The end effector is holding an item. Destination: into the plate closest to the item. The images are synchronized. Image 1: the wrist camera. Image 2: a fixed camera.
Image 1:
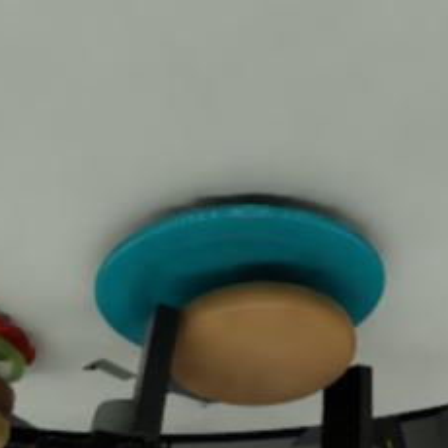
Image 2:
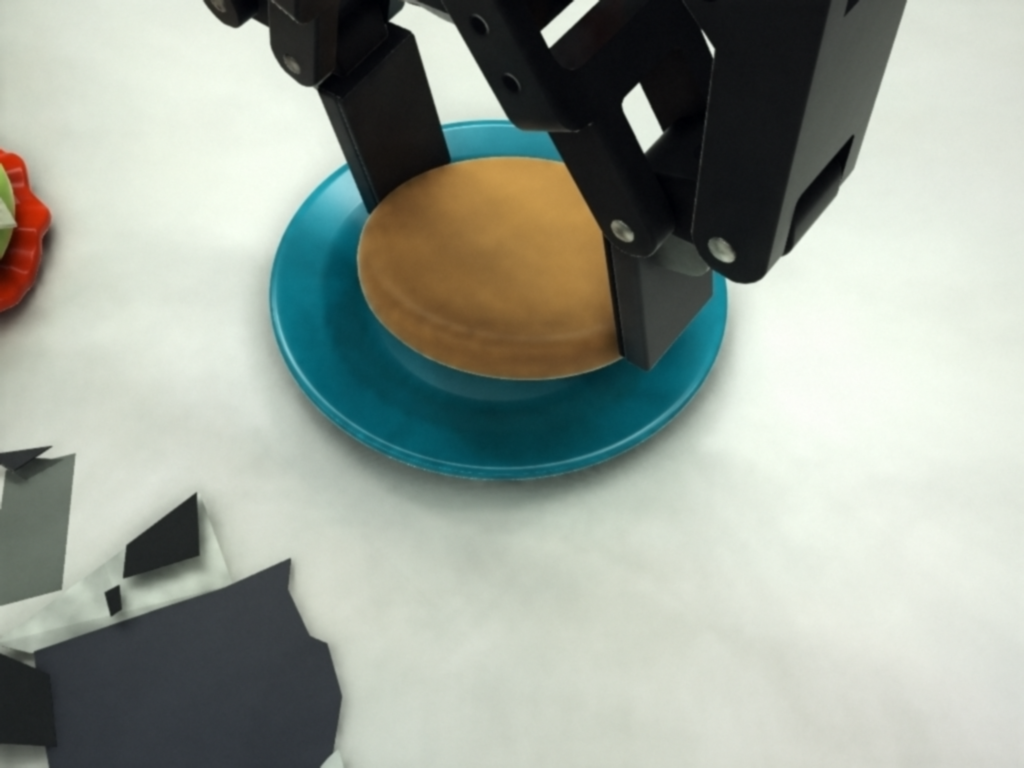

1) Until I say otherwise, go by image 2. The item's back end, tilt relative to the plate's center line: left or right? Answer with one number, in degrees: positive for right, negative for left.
1
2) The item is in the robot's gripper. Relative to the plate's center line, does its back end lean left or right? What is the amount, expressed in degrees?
right, 1 degree
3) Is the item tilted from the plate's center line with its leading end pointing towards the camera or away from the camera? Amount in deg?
towards, 12 degrees
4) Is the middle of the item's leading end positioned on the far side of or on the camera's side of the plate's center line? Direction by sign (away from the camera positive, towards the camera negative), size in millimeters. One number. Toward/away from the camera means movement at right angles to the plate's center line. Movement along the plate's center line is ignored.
-8.1
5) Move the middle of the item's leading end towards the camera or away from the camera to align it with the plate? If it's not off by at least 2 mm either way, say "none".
away
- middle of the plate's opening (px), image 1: (240, 311)
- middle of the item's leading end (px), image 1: (259, 342)
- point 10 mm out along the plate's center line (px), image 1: (242, 337)
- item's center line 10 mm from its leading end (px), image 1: (261, 366)
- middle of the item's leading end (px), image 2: (517, 277)
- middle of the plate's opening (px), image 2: (498, 274)
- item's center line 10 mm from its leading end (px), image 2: (520, 239)
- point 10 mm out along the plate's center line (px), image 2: (499, 244)
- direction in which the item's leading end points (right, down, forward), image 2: [-0.05, 0.71, 0.70]
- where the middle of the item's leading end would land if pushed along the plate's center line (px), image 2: (516, 304)
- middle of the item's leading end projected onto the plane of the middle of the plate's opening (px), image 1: (257, 319)
